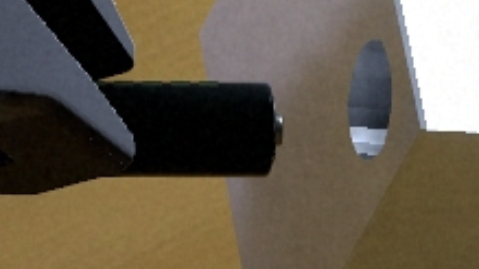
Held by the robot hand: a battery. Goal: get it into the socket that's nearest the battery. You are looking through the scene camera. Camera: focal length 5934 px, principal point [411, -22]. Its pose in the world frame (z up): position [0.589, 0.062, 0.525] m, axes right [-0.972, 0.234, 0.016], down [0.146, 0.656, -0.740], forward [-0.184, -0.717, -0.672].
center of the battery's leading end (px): [281, 130]
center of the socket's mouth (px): [369, 99]
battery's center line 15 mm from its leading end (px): [141, 129]
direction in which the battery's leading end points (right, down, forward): [0.99, 0.01, 0.14]
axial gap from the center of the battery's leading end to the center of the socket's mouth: 10 mm
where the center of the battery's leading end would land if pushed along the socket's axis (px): [368, 134]
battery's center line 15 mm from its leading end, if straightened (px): [148, 122]
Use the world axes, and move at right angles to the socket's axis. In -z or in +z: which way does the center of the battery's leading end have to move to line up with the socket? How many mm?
+z, 3 mm
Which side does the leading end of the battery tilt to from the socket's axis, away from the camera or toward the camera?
toward
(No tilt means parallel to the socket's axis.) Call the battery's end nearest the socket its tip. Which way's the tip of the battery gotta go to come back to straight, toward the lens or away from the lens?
Away
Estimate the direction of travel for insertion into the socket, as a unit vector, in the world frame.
[-0.96, 0.00, -0.27]
